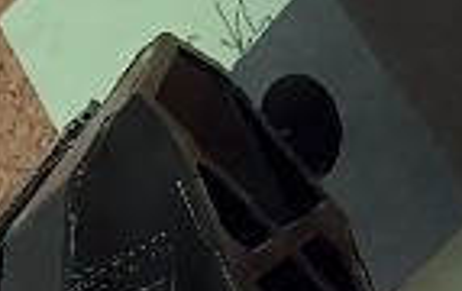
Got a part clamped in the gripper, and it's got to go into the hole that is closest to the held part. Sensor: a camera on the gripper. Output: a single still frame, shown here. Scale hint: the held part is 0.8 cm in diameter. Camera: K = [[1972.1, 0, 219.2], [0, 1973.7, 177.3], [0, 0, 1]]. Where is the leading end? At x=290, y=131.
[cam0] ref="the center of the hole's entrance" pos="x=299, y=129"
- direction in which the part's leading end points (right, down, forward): [0.57, -0.15, 0.81]
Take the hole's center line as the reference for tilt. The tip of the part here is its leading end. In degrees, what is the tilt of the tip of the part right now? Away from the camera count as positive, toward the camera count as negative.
+9°
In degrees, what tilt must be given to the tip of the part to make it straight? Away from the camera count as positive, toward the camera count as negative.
-9°
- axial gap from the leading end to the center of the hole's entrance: 1 mm
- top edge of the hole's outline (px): x=290, y=73
